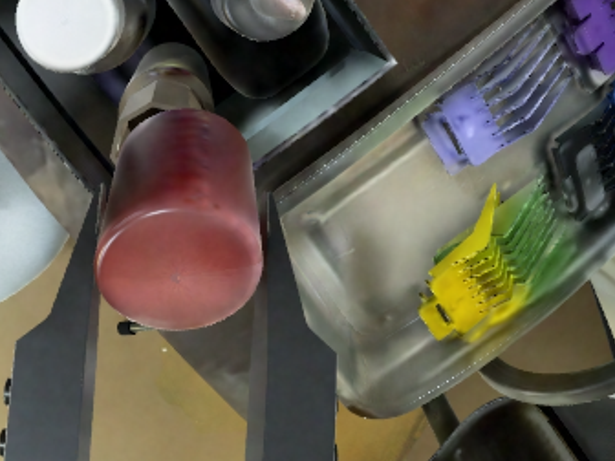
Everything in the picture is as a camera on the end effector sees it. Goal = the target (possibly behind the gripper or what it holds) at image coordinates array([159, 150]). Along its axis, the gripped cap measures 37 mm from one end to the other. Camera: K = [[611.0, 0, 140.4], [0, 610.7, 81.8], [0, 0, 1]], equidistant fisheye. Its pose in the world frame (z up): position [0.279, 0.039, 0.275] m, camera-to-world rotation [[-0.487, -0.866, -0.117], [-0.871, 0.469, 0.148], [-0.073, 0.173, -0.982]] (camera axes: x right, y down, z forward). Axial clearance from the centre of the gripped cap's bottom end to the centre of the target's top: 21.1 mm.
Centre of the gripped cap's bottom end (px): (183, 168)
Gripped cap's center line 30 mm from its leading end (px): (183, 252)
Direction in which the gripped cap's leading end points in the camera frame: [0.06, -0.41, 0.91]
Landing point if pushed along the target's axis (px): (184, 143)

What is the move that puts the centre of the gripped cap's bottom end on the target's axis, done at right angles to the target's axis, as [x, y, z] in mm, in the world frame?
[1.6, 6.6, 0.0]

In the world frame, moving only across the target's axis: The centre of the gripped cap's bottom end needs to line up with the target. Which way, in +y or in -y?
+y

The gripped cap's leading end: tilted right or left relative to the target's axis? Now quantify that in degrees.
Left, 1°

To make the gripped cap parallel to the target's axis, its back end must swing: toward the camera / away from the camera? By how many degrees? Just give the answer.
Toward, 14°

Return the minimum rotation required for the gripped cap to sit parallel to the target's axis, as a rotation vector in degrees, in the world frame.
[6, 12, 0]

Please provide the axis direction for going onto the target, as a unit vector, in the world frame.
[0.00, 0.00, -1.00]

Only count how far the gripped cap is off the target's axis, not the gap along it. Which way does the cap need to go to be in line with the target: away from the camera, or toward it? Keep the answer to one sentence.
It needs to go away from the camera.
